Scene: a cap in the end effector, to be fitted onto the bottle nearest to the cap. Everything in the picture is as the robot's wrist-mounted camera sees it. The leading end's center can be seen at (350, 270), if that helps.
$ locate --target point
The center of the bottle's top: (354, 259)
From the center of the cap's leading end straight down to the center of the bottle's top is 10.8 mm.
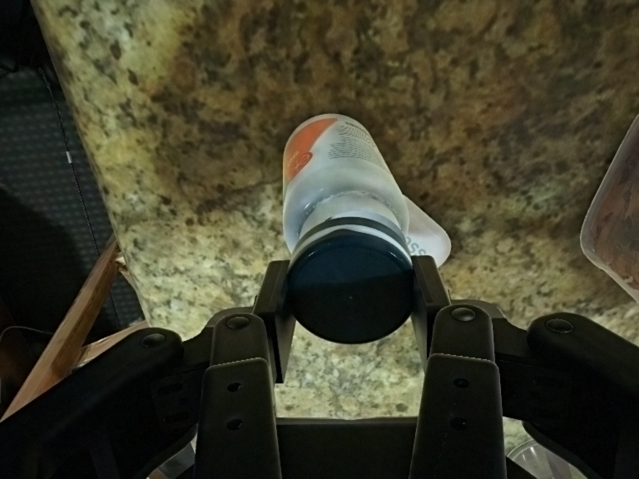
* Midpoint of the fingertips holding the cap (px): (351, 283)
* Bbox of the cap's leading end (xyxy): [289, 215, 412, 318]
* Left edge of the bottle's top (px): (301, 270)
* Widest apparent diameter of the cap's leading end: 123 px
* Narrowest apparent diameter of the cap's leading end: 102 px
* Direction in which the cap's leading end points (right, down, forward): [0.06, -0.50, 0.87]
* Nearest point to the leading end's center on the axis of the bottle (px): (358, 277)
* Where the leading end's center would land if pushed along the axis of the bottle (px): (347, 253)
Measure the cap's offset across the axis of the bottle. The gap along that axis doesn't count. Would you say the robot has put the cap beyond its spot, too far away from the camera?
No
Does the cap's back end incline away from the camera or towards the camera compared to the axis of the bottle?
Towards
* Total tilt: 7 degrees
